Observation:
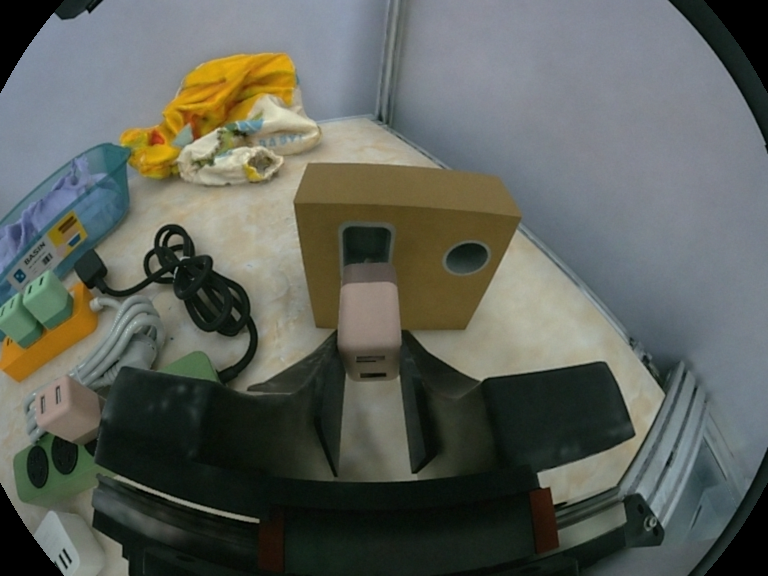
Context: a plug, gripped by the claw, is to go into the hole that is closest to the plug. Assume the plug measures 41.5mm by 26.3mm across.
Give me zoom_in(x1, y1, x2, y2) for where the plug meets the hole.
zoom_in(310, 160, 510, 360)
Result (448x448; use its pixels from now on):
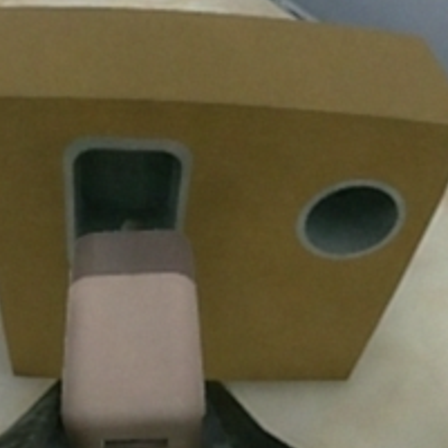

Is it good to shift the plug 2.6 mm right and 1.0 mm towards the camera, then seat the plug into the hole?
No. That move goes the wrong way. Turn the plug 6° clockwise, as seen from its tail end. Move the plug 2.6 mm left and 1.0 mm towards the camera. Then push it straight in.

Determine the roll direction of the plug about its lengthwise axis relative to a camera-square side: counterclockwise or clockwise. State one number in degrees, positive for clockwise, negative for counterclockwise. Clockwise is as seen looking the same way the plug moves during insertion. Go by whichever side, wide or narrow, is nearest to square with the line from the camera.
-3

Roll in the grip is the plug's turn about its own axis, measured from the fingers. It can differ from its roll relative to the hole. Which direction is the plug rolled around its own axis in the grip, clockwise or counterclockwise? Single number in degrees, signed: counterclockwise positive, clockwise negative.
1
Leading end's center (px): (135,237)
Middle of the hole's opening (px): (125,212)
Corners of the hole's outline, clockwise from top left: (72,147), (184,151), (170,266), (75,264)
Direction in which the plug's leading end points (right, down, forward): [-0.04, -0.78, 0.63]
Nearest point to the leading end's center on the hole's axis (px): (125,234)
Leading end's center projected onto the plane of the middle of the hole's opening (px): (135,215)
